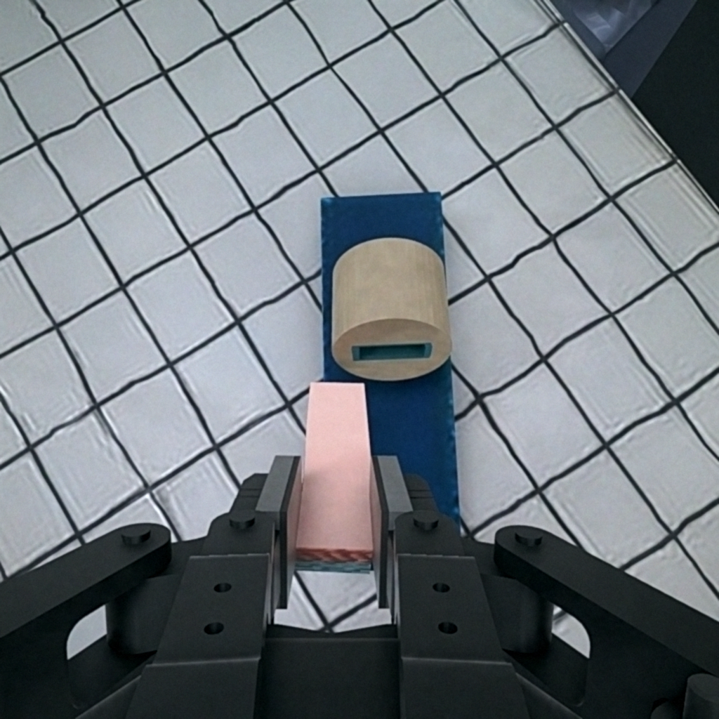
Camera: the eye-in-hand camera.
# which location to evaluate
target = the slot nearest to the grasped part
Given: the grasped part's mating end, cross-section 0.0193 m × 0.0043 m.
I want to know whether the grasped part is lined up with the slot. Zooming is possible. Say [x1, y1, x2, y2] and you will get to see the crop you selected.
[180, 280, 490, 590]
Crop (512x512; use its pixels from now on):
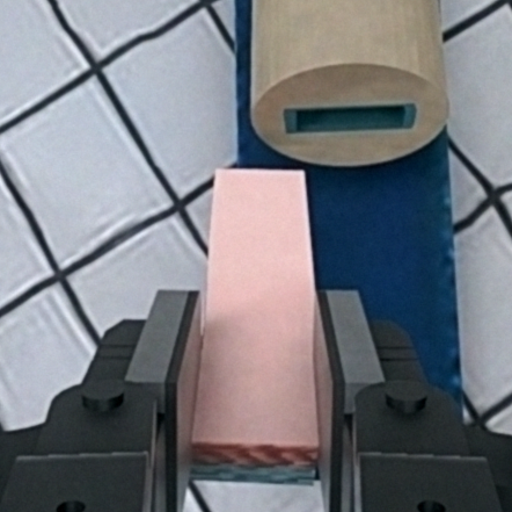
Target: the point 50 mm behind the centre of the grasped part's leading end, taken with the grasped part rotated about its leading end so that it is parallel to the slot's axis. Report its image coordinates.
[258, 411]
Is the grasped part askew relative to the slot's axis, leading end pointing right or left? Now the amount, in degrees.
Left, 1 degree
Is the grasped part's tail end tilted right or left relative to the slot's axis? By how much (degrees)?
Right, 1 degree
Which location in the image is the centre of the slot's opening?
[350, 118]
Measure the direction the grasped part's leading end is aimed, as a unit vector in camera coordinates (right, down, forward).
[-0.02, -0.53, 0.85]
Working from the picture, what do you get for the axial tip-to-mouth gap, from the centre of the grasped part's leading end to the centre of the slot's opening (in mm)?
11.8 mm
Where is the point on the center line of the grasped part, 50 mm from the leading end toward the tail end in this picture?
[257, 344]
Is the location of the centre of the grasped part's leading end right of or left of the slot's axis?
Left
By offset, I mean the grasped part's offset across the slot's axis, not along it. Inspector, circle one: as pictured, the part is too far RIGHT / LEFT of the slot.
Left
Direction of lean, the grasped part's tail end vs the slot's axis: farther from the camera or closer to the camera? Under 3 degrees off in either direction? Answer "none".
Closer
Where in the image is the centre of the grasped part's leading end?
[260, 176]
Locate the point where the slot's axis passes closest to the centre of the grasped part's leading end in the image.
[352, 166]
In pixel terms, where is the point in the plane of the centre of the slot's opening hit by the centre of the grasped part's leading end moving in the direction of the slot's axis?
[260, 129]
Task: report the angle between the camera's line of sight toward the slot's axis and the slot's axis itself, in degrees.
59 degrees
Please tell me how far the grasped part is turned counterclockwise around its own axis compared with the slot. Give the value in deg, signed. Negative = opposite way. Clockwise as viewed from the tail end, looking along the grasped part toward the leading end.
-6
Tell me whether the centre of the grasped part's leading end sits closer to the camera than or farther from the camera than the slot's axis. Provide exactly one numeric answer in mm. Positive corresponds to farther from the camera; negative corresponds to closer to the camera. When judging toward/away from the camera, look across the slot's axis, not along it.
+3.6
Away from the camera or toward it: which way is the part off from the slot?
away
